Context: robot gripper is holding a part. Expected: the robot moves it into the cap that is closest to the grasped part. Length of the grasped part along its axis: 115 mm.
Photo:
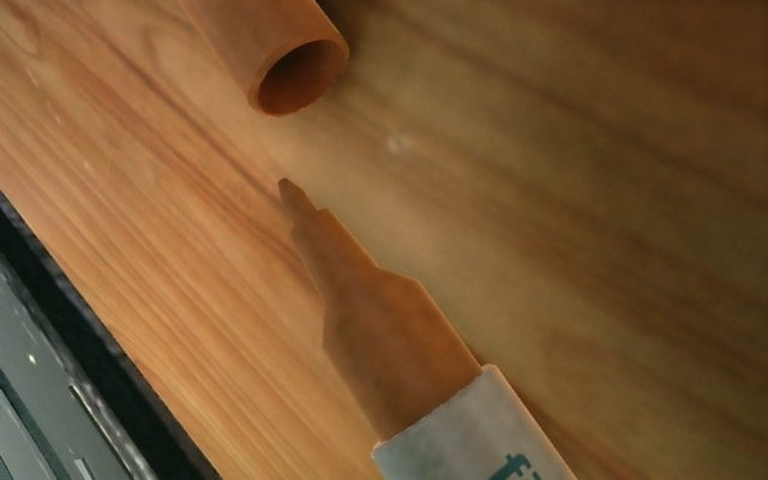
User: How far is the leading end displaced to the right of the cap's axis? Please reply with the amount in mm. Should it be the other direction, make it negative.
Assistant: -7.5
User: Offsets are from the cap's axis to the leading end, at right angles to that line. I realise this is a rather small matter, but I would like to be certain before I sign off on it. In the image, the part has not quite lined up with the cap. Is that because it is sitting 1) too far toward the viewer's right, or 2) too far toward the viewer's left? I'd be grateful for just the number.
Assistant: 2
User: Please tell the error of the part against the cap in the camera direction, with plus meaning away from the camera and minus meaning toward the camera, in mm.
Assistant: -5.6 mm
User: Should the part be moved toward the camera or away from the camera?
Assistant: away from the camera
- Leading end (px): (282, 181)
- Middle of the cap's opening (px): (302, 79)
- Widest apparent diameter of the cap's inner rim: 100 px
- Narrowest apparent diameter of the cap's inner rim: 54 px
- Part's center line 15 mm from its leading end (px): (371, 314)
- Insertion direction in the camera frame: [-0.57, -0.80, 0.20]
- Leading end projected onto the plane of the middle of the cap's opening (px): (224, 95)
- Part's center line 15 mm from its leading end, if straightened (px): (372, 314)
